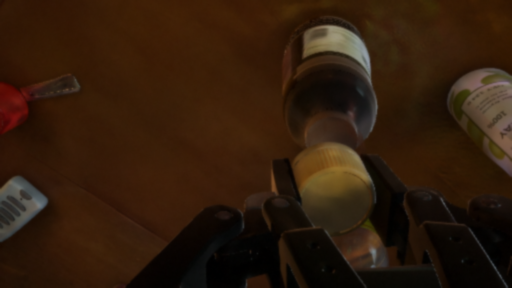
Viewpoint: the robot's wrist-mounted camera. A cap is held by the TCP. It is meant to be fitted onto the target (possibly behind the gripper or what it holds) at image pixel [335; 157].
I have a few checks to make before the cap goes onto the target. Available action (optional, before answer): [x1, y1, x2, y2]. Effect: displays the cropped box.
[260, 80, 420, 240]
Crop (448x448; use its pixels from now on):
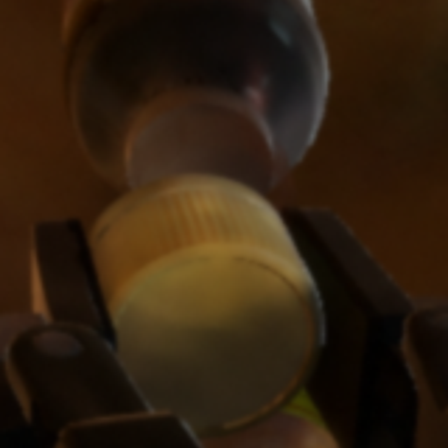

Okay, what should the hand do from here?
Tilt the cap's back end 9° to the left, pivoting on its leading end. Shift the cap 4.8 mm to the right and 1.5 mm toward the viewer. Then push it straight on.

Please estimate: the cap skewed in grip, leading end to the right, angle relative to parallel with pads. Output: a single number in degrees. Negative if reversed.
1
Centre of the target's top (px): (210, 217)
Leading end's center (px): (183, 273)
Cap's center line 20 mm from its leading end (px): (210, 349)
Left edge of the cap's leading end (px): (73, 289)
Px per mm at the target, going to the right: 6.3
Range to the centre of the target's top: 18.1 cm
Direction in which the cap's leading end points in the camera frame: [-0.02, -0.44, 0.90]
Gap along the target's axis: 14.4 mm
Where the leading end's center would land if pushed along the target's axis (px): (180, 228)
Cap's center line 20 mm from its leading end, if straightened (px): (187, 349)
